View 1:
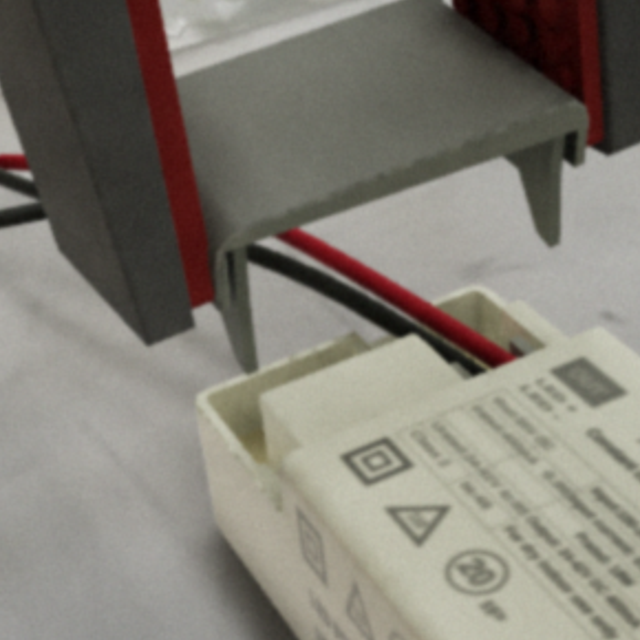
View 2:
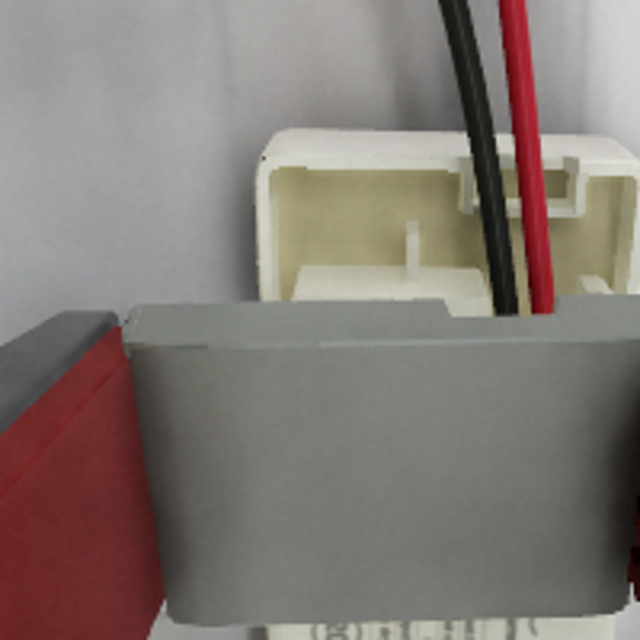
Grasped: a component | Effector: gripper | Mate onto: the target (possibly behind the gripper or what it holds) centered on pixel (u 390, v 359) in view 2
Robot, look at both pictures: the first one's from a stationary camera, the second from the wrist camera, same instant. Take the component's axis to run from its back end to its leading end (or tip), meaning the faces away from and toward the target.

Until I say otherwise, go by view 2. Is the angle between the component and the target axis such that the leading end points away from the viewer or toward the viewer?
Toward
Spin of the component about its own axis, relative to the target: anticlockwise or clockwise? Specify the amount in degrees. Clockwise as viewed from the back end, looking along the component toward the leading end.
2° anticlockwise
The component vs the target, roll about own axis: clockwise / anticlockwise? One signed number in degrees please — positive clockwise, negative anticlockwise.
-2
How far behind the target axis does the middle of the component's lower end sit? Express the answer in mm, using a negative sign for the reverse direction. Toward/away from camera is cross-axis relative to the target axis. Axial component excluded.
-0.4
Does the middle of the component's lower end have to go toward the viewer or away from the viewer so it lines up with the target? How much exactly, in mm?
0.4 mm away
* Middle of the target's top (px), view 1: (365, 391)
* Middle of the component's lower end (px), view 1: (348, 247)
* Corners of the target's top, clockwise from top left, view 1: (254, 393), (415, 329), (479, 388), (309, 458)
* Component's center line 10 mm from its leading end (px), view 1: (347, 167)
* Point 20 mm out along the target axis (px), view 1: (348, 234)
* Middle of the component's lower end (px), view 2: (393, 411)
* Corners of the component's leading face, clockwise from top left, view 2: (177, 296), (601, 287), (583, 512), (207, 522)
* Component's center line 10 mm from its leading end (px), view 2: (395, 464)
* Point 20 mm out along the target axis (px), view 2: (392, 422)
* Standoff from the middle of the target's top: 18.2 mm
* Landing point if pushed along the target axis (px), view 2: (391, 354)
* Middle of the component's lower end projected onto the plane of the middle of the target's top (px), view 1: (363, 388)
